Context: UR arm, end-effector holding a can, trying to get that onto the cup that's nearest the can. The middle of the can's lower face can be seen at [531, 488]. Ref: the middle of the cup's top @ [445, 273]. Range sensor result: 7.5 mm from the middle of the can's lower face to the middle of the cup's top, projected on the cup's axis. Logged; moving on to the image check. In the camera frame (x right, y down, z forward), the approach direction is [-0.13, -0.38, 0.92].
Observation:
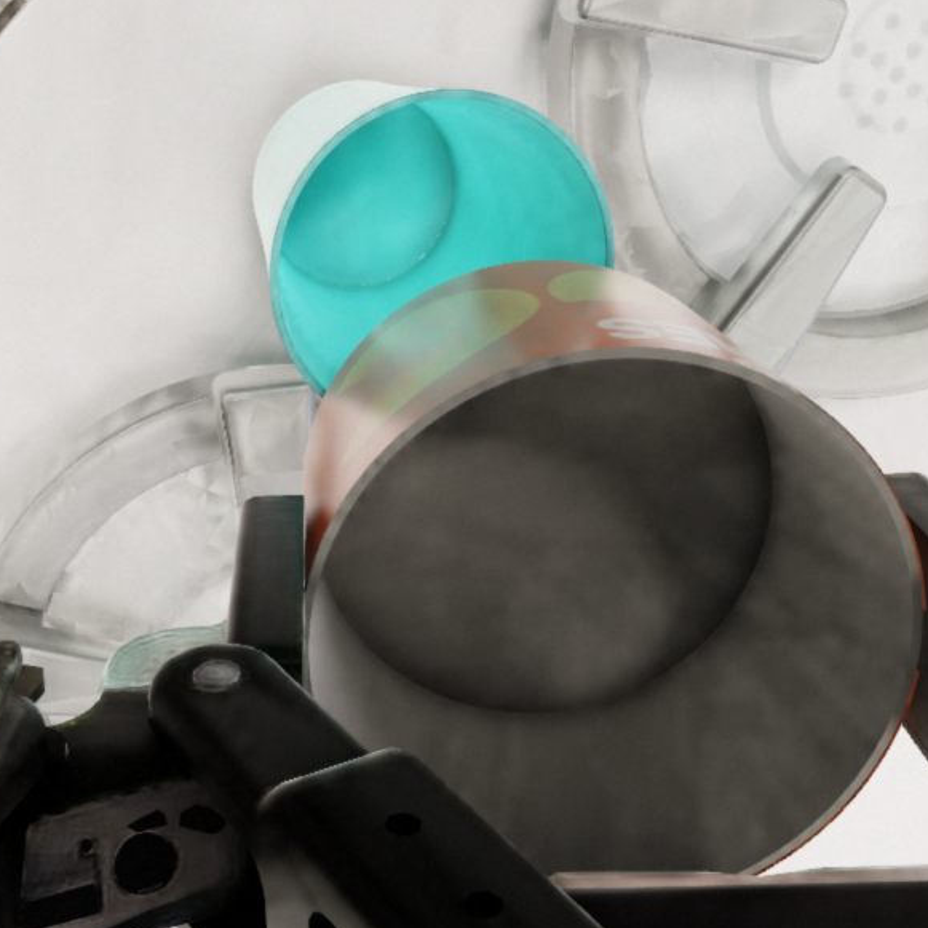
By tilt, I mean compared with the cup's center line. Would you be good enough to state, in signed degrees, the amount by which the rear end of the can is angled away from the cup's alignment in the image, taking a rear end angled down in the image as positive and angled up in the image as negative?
-4°
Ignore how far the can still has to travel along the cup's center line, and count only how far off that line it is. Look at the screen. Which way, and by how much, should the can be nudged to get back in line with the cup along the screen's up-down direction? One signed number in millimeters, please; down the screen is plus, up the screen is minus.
-30 mm
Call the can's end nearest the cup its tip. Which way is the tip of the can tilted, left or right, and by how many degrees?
Right, 9 degrees
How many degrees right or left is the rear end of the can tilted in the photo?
9° left.
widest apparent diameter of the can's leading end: 465 px
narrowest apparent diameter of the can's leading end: 430 px
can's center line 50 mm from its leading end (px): [599, 632]
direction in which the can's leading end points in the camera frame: [0.02, -0.32, 0.95]
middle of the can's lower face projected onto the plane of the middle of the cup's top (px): [516, 469]
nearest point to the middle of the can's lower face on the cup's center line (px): [458, 285]
